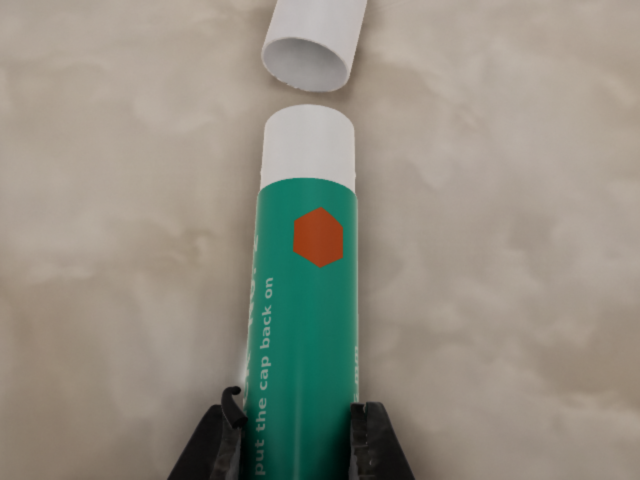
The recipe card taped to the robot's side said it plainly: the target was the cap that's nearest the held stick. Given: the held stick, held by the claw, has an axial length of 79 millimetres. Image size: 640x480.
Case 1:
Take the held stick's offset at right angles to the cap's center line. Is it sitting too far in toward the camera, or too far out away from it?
Too far in toward the camera

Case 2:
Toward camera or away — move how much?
4 mm away from the camera.

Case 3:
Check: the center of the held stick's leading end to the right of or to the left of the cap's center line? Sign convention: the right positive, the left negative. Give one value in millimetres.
+4

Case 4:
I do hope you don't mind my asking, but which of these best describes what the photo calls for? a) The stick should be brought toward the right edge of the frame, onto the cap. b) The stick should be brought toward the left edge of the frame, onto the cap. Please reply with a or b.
b

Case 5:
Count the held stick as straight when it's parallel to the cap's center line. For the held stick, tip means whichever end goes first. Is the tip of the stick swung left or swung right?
It's swung left.

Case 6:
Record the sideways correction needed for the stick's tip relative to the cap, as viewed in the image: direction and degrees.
Right, 11°

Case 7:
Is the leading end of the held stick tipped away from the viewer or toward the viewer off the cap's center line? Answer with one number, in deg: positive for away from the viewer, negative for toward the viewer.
+7

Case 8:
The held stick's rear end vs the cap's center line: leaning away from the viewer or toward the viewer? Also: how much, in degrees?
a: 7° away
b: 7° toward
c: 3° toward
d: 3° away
b

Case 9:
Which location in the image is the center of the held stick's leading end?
[309, 130]

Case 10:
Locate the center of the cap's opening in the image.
[305, 66]

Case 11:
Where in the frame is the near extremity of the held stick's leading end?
[316, 103]

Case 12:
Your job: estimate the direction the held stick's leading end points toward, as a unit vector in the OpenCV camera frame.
[0.02, -0.92, 0.39]

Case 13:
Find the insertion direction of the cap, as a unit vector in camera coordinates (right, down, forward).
[0.22, -0.93, 0.30]

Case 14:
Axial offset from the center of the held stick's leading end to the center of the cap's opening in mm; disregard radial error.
16 mm

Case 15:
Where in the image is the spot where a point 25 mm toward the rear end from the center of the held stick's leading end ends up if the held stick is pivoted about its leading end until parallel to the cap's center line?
[278, 246]

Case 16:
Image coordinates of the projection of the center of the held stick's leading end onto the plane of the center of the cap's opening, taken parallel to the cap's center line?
[327, 61]
